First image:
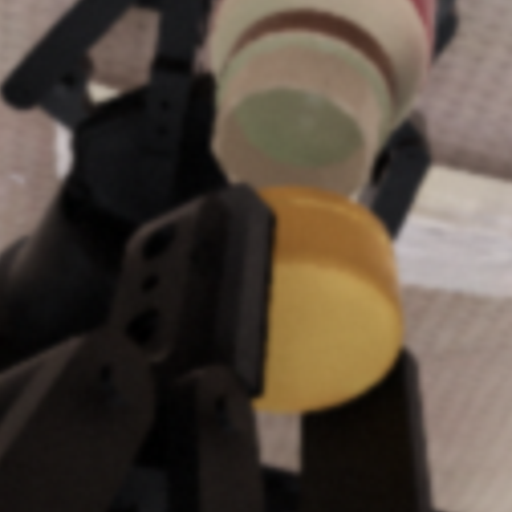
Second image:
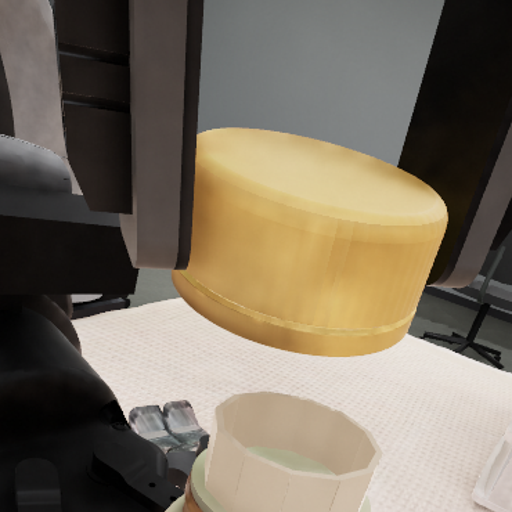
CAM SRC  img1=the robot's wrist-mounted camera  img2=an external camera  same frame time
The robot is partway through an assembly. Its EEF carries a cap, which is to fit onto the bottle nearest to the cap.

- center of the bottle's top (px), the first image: (293, 150)
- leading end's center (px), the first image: (288, 267)
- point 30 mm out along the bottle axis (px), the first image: (266, 254)
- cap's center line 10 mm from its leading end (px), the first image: (289, 308)
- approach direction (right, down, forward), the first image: [0.13, -0.56, 0.82]
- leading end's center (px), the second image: (293, 291)
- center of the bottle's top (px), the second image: (300, 430)
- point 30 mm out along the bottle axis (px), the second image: (348, 273)
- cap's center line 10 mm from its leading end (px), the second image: (307, 228)
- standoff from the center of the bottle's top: 25 mm
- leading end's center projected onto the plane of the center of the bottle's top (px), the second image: (259, 424)
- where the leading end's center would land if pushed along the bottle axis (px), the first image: (308, 180)
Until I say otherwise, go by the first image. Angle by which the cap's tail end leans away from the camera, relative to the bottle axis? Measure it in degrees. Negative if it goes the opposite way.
-2
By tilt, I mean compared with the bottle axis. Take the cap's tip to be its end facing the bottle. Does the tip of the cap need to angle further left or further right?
Further right
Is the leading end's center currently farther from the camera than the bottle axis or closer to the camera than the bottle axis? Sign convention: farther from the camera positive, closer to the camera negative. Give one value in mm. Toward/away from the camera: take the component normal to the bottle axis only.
7
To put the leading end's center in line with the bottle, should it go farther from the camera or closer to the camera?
closer
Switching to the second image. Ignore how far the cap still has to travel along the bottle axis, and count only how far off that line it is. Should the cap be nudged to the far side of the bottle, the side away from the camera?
Yes
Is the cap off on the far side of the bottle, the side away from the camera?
No
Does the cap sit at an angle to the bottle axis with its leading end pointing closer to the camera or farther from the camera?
farther
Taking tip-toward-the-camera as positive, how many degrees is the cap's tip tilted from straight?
-11 degrees
